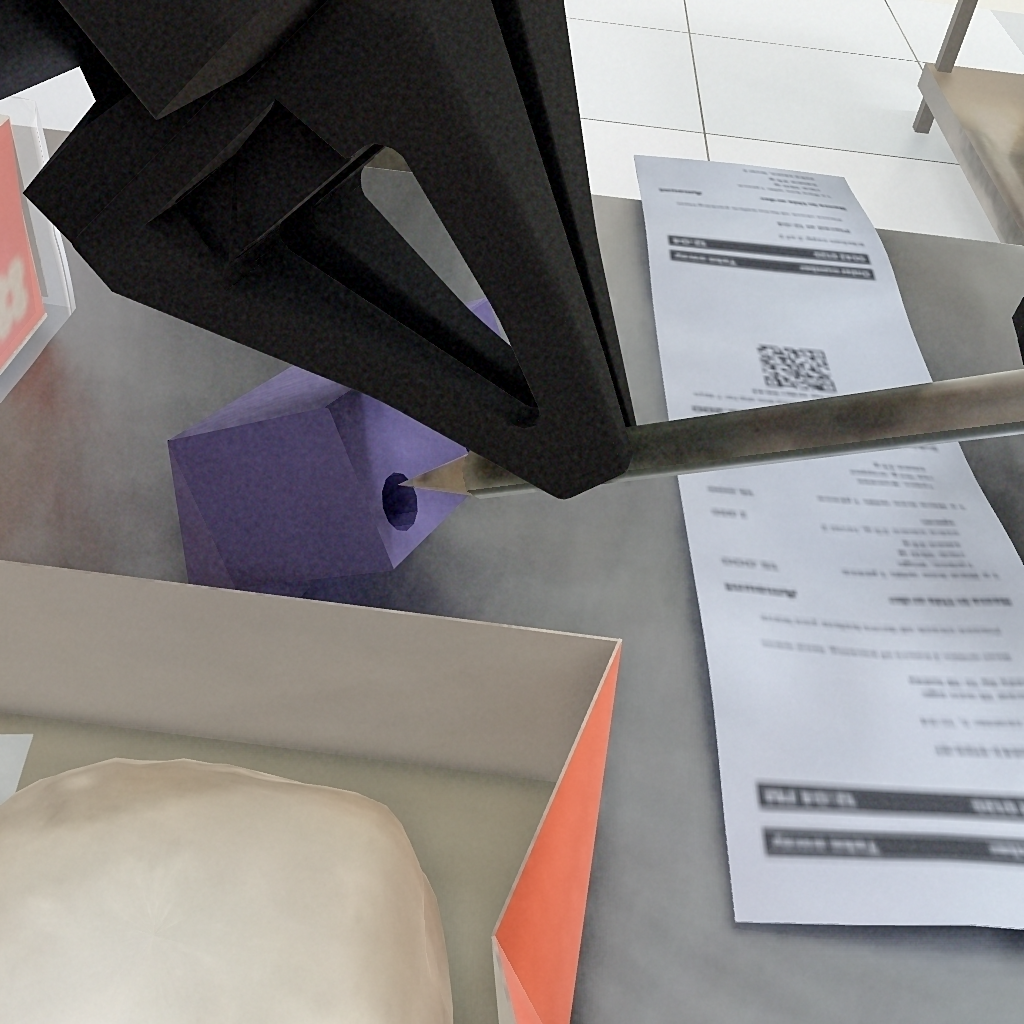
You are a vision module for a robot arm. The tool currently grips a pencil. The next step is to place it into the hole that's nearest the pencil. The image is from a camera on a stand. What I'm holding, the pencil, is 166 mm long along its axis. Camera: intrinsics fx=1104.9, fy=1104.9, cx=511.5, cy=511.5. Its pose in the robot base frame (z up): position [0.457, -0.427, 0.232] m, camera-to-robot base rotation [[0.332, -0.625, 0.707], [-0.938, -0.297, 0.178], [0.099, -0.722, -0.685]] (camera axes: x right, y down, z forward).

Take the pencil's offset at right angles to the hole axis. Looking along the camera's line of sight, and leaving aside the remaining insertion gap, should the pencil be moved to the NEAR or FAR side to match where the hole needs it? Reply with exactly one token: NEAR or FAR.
FAR

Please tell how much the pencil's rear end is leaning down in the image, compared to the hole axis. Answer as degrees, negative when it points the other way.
1

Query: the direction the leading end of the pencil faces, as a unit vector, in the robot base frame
[0.01, 0.87, -0.50]

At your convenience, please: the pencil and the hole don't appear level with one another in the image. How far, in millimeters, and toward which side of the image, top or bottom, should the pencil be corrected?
Toward the bottom, 3 mm

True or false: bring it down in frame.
True

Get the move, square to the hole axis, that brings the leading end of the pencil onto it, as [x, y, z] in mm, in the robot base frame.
[-0.4, -1.7, -2.9]
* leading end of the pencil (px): [397, 484]
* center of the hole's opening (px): [400, 501]
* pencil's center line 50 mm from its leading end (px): [661, 449]
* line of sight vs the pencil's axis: 54 degrees
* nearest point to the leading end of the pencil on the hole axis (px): [405, 501]
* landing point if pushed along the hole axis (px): [392, 485]
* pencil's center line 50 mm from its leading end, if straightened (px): [660, 442]
